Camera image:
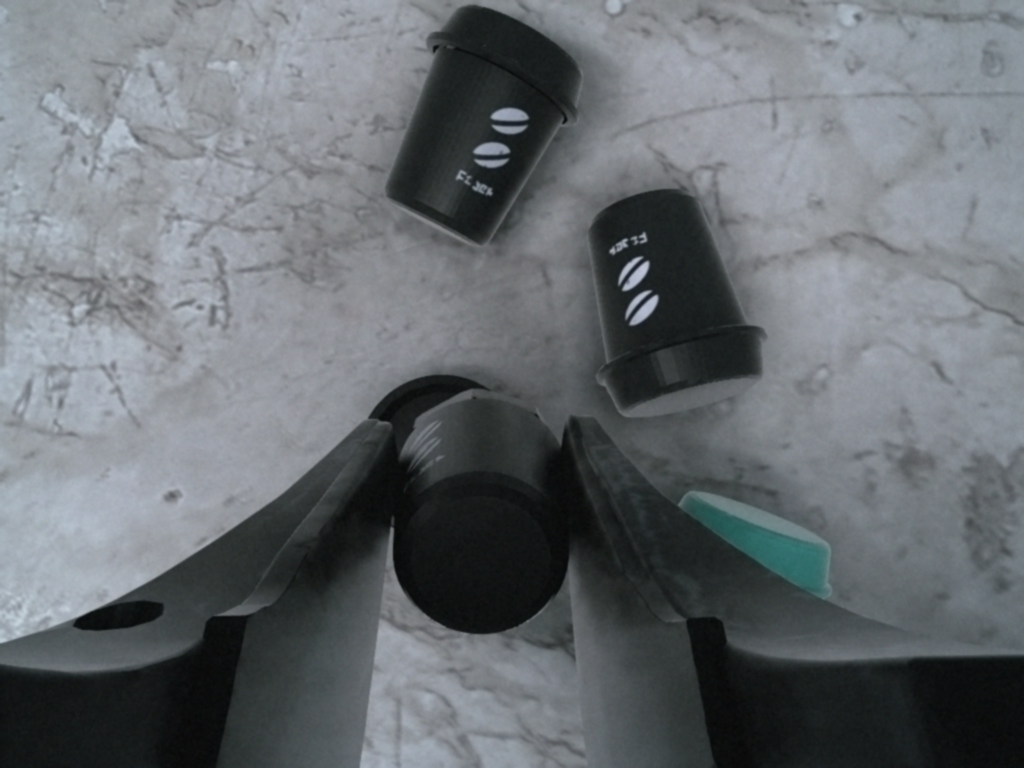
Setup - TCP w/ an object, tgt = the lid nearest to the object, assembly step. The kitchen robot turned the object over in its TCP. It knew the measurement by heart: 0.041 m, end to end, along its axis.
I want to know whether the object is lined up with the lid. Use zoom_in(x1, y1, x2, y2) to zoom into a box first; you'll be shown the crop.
zoom_in(230, 260, 590, 620)
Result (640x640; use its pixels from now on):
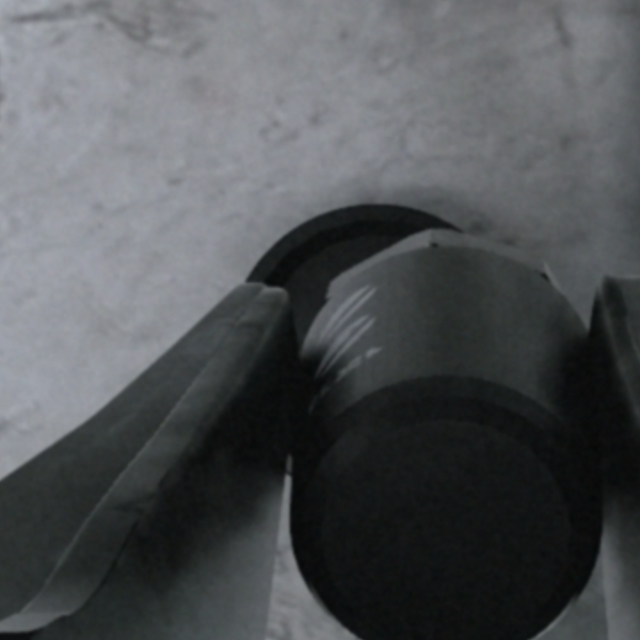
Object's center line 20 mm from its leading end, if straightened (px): (449, 370)
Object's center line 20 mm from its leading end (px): (448, 437)
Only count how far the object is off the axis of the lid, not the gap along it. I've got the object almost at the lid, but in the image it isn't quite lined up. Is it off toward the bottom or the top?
bottom
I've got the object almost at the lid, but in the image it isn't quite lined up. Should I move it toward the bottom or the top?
top
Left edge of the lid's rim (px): (242, 352)
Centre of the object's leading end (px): (449, 366)
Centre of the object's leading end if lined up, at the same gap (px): (365, 355)
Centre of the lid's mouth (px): (376, 352)
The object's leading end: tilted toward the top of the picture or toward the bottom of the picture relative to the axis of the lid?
Up
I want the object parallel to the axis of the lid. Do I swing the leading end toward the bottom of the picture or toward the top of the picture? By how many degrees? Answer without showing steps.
18.2° down
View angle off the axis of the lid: 2.6°
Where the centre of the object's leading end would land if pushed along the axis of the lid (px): (448, 362)
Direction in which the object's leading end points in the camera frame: [-0.03, -0.24, 0.97]
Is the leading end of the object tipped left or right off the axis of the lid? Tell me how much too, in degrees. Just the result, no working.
0.4° right
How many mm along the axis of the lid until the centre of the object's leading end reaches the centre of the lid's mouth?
Can't tell exactly when looking along the axis: roughly 12 to 32 mm. A side view would help.
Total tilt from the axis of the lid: 18.2°
